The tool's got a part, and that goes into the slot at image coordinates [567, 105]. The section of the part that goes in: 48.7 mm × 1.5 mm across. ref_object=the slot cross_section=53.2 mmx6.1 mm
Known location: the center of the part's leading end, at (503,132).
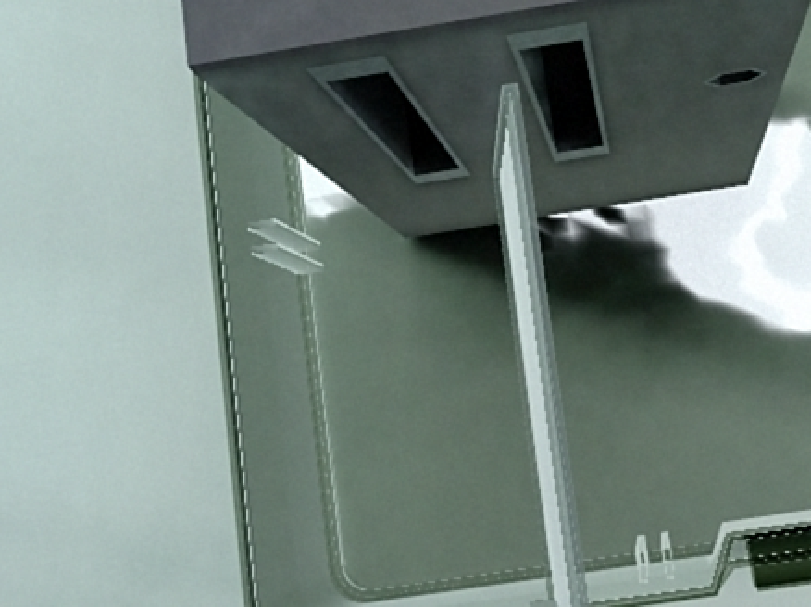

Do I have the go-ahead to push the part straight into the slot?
Not yet. Twist the part 7° counterclockwise, as seen from its tail end. Move the part 8 mm right. Then guide it straight in.

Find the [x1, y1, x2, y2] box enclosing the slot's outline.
[519, 39, 603, 153]

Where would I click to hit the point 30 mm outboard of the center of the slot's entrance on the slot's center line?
(610,375)

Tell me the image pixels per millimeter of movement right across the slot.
8.9

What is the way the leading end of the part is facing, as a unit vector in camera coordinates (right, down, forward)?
[-0.12, -0.96, 0.24]

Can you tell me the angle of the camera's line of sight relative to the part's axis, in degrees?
79°

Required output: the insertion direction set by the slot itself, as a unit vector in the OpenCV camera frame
[-0.14, -0.96, 0.25]

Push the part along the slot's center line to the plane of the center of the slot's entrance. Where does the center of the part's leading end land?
(500,115)

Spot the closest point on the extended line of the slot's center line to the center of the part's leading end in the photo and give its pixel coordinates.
(570,122)
